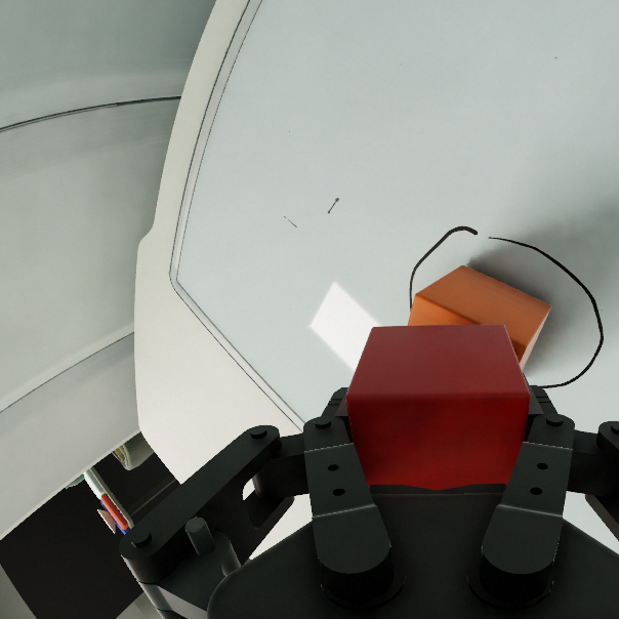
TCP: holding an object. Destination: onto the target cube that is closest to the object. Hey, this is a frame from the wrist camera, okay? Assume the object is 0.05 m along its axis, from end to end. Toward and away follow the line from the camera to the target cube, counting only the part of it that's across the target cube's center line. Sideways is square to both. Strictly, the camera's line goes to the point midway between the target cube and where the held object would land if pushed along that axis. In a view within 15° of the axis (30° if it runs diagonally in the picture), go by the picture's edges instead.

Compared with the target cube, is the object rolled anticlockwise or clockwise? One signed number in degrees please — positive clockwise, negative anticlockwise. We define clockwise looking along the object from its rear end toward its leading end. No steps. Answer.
-18

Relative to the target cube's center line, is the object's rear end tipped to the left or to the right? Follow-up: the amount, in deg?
20 degrees right

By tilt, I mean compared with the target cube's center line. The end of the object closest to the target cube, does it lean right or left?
It leans left.

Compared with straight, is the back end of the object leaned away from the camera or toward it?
Toward the camera
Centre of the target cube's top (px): x=451, y=368
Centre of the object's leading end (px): x=439, y=382
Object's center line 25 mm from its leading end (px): x=439, y=418
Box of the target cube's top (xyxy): [391, 293, 526, 436]
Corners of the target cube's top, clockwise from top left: x=414, y=293, x=526, y=347, x=484, y=436, x=391, y=384
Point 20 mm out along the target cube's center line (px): x=430, y=391
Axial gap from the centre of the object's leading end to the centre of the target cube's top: 13 mm
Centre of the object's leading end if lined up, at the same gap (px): x=438, y=382
